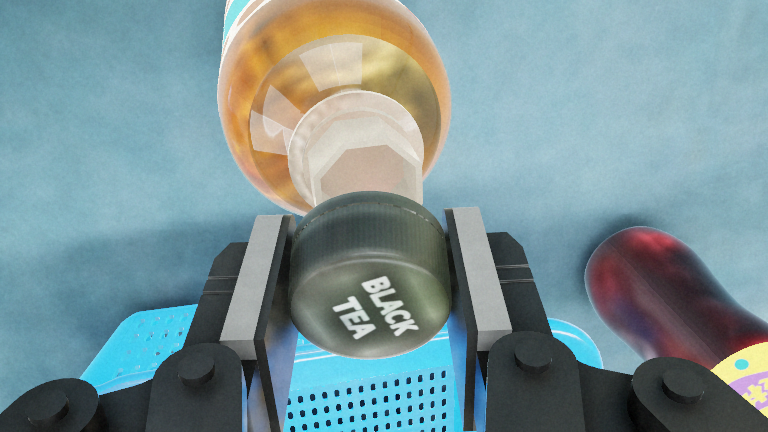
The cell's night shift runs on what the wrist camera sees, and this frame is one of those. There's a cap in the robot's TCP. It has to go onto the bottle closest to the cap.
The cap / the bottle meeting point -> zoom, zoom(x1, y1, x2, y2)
zoom(210, 110, 490, 390)
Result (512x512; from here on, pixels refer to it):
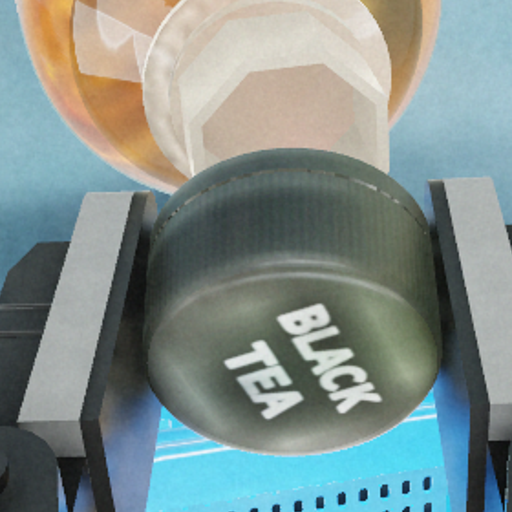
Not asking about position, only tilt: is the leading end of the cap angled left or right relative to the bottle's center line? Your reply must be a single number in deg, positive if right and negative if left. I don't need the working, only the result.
13
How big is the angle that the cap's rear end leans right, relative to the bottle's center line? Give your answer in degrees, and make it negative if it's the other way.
-13
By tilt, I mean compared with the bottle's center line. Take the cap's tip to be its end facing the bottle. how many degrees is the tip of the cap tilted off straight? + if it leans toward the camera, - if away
+10°
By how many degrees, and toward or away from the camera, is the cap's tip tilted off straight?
10 degrees, toward the camera.
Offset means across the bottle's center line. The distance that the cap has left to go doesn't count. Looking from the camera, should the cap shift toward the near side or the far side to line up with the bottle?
Near side
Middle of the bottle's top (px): (292,147)
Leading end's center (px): (291,254)
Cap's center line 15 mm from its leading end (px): (292,362)
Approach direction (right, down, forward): [-0.19, -0.47, 0.86]
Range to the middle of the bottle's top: 14.2 cm
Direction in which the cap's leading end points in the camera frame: [-0.03, -0.67, 0.75]
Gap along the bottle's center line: 15.0 mm
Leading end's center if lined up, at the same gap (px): (316,210)
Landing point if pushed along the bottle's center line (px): (269,188)
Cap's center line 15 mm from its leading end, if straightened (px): (317,333)
